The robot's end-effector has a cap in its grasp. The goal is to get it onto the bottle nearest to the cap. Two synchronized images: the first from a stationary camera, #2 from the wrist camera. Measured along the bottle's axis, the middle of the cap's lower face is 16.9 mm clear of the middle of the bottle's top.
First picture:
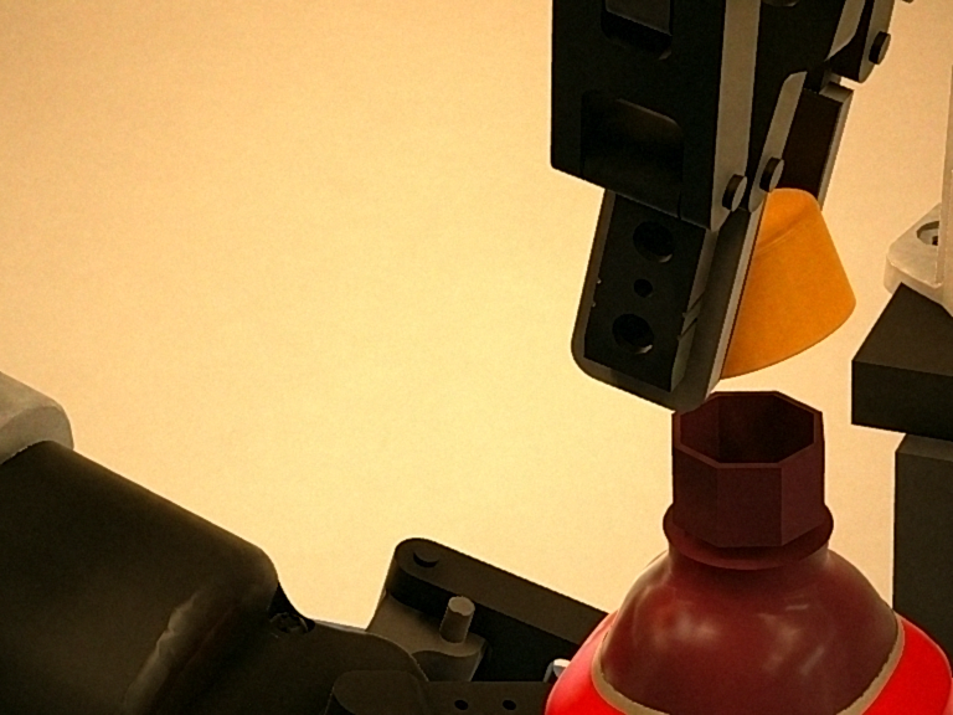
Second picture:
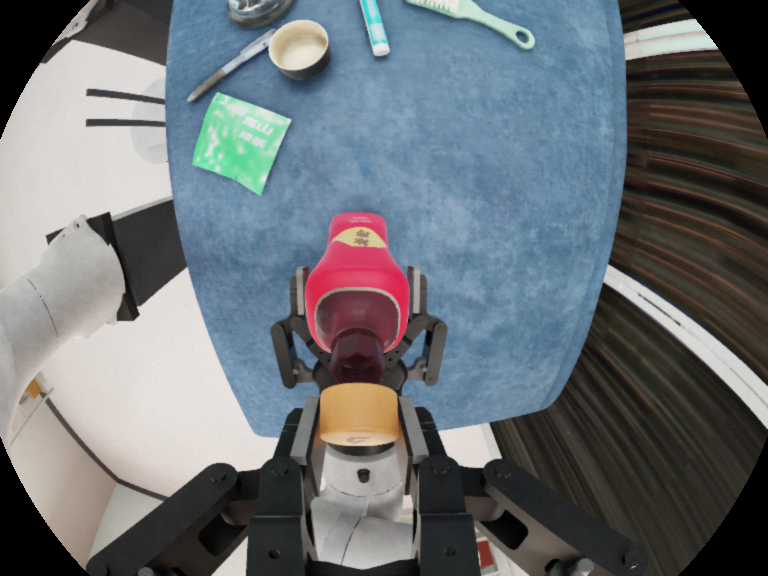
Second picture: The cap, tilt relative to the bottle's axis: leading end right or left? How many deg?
right, 1 deg
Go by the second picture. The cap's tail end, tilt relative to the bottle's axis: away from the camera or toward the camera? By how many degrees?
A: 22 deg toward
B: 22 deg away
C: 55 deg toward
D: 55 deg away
B
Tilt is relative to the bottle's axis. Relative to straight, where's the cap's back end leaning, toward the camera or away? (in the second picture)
It's leaning away from the camera.
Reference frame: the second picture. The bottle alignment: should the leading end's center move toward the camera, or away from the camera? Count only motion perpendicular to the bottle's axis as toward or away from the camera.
away
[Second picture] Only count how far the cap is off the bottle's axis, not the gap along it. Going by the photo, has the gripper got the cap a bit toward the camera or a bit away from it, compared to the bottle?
A bit toward the camera, 2.5 mm.
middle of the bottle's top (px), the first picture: (747, 428)
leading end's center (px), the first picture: (761, 335)
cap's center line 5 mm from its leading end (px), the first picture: (750, 306)
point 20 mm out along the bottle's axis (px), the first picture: (747, 313)
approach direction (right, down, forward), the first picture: [0.04, 0.87, 0.49]
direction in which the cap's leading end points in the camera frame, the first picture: [0.37, 0.88, 0.30]
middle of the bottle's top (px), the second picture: (357, 373)
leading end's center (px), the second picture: (358, 396)
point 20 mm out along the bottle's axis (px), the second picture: (358, 406)
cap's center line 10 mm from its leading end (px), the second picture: (359, 420)
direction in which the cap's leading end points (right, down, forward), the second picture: [-0.04, -0.74, 0.67]
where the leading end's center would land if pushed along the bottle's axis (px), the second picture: (358, 368)
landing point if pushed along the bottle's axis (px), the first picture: (762, 432)
